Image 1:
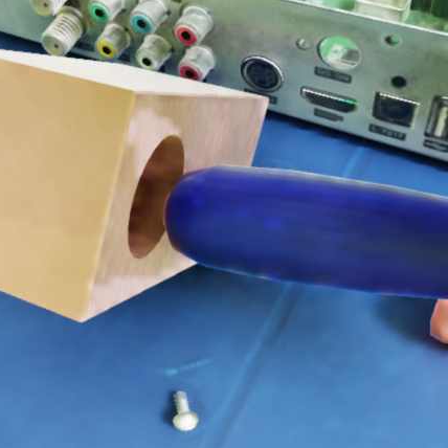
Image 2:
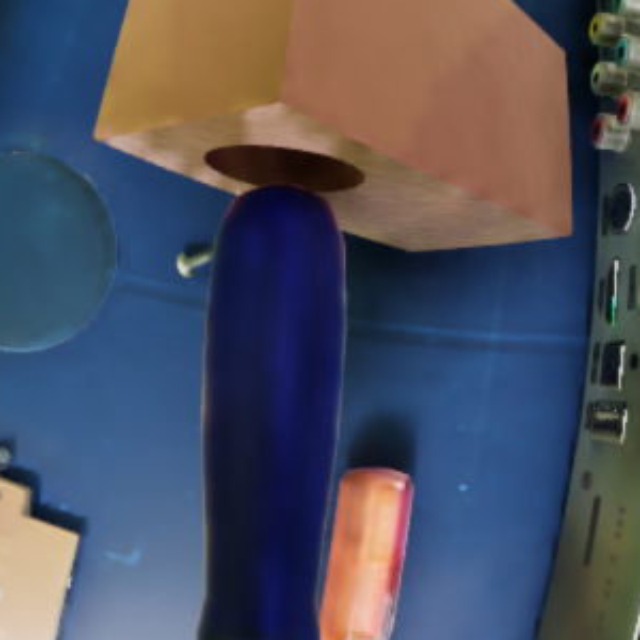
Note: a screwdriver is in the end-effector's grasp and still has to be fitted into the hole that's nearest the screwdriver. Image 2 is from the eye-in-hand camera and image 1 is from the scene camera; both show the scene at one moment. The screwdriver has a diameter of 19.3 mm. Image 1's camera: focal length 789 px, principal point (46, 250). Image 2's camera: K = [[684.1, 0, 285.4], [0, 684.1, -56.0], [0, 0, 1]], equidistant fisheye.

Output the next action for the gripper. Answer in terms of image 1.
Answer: Tilt the screwdriver's tail end 8° toward the bottom of the picture and 4° further from the camera, pivoting on its leading end. Move the screwdriver 2 mm nearer to the camera. Then guide it straight in.
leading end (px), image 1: (170, 209)
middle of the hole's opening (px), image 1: (157, 197)
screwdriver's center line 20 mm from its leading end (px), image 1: (276, 224)
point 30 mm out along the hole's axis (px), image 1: (318, 246)
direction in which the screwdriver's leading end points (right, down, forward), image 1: [-0.85, -0.16, 0.51]
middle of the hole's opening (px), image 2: (284, 171)
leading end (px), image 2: (282, 191)
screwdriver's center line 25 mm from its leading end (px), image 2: (274, 354)
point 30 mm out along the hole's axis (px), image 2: (255, 371)
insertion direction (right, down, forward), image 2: [0.13, -0.82, 0.56]
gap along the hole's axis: 2 mm
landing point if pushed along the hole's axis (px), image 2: (284, 176)
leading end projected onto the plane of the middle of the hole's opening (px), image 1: (159, 206)

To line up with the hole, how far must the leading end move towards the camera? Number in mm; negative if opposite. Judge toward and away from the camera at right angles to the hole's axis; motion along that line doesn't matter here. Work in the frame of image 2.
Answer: +3
